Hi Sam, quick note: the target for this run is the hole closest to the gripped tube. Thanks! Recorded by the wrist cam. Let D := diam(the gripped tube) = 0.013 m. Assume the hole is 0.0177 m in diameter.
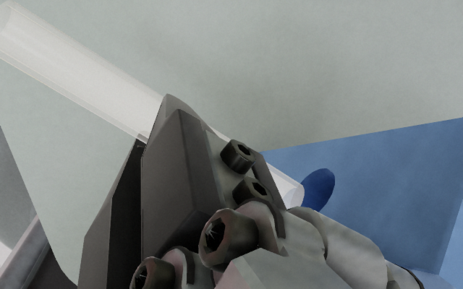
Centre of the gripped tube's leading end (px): [289, 202]
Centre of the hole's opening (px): [311, 193]
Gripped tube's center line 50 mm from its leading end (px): [142, 112]
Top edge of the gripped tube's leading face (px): [301, 184]
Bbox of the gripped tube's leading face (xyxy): [275, 183, 304, 222]
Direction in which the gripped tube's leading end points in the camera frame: [0.81, 0.51, 0.30]
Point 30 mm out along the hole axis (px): [232, 135]
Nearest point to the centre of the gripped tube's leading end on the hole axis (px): [306, 190]
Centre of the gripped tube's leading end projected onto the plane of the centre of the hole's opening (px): [294, 206]
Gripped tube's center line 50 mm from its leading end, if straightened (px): [149, 102]
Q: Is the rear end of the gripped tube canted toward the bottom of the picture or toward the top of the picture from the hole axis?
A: Down
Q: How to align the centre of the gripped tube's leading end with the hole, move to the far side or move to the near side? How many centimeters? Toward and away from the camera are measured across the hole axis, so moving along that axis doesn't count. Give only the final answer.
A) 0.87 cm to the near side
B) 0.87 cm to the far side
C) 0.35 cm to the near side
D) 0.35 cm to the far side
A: C
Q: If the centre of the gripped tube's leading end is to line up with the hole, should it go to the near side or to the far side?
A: Near side
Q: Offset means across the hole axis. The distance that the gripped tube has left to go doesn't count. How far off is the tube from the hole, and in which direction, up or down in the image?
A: 5.9 mm down
